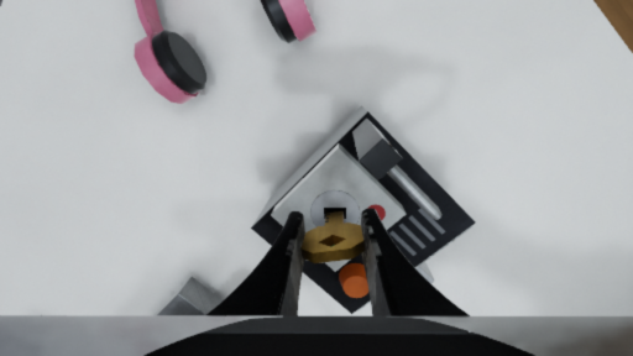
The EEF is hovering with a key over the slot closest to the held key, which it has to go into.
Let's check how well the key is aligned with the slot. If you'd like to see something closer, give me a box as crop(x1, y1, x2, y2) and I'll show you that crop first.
crop(260, 170, 390, 300)
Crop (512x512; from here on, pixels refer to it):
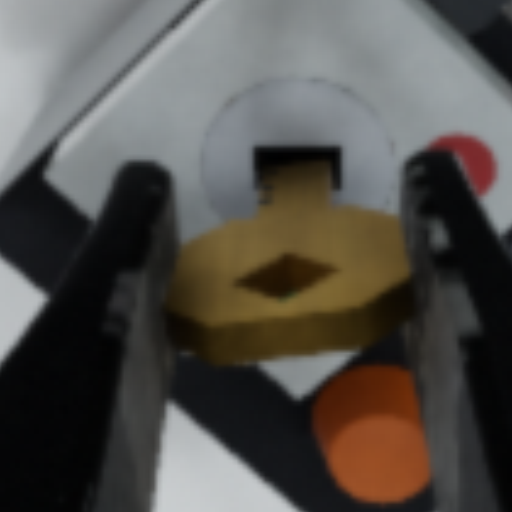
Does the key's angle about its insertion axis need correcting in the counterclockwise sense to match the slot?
No.
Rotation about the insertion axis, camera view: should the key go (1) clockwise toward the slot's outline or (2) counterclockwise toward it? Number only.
1
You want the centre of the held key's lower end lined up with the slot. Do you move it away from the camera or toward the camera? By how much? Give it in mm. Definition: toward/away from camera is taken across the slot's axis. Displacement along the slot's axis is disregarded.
0.0 mm
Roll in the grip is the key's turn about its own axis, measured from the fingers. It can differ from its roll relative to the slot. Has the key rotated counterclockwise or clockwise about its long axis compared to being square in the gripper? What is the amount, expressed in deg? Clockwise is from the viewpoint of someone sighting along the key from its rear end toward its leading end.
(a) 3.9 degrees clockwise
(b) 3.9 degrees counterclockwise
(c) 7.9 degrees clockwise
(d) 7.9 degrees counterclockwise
d
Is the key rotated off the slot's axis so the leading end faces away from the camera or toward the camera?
away
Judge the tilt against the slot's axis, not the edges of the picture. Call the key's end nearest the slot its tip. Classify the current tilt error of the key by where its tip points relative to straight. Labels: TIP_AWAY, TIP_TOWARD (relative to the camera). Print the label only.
TIP_AWAY
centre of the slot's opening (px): (297,168)
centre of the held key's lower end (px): (298,169)
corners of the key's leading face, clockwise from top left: (267,164), (325,156), (328,175), (270,183)
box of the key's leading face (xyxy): [267, 156, 328, 183]
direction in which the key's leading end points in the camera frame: [0.09, -0.21, 0.97]
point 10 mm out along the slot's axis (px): (296,198)
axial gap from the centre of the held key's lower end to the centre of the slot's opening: 0.4 mm
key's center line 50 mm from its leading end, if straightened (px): (289,365)
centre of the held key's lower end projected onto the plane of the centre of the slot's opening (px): (298,168)
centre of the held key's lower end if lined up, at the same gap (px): (297,169)
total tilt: 6.4 degrees
